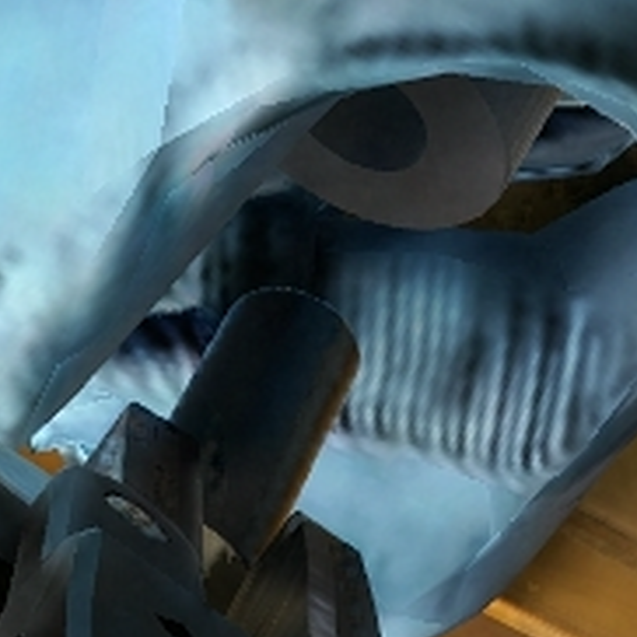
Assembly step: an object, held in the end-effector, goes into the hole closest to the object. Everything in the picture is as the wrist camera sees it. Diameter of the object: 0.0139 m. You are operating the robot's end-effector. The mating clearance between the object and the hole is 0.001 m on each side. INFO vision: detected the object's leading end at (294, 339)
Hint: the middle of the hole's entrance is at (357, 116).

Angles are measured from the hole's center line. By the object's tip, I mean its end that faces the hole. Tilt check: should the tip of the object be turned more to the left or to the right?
right
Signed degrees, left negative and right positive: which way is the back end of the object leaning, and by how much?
+3°
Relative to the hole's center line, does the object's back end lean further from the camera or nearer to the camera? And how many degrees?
nearer, 15 degrees
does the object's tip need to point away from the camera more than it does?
no
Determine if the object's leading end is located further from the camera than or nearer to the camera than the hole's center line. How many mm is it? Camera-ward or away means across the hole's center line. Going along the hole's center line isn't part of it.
nearer, 2.7 mm
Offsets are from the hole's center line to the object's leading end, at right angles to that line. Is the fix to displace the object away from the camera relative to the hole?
Yes
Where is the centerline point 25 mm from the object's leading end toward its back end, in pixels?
(203, 514)
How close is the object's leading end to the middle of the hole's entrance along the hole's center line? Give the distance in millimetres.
28.4 mm
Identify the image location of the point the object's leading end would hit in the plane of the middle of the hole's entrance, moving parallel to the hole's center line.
(421, 137)
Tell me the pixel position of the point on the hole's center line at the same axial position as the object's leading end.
(228, 314)
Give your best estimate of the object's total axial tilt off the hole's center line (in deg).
15 degrees
